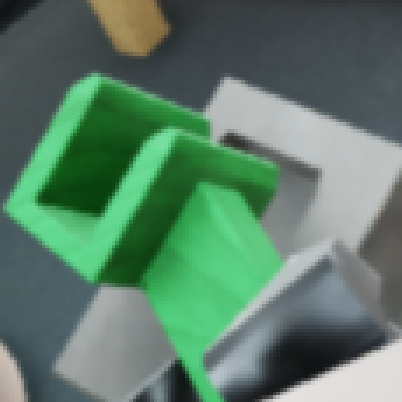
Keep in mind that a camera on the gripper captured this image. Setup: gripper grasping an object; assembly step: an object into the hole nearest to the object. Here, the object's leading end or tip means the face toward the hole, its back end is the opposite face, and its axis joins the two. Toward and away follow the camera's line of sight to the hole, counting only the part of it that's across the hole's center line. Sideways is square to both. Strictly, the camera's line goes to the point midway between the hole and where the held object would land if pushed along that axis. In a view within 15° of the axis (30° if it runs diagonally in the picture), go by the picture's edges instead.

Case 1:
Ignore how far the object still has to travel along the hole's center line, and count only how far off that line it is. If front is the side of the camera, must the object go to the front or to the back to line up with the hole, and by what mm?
To the back, 3.3 mm.

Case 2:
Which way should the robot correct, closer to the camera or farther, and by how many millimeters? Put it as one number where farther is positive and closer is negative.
+3.3 mm

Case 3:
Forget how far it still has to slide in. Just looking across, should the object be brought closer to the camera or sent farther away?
farther away

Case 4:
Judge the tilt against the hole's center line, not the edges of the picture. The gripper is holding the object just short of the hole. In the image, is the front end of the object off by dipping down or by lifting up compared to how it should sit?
up

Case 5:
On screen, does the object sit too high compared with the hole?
No

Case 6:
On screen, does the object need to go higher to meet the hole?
Yes

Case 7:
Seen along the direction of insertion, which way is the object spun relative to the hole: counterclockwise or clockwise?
It's spun clockwise.

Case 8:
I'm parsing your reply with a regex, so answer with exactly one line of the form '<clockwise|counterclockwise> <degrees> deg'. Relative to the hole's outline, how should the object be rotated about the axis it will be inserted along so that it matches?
counterclockwise 10 deg
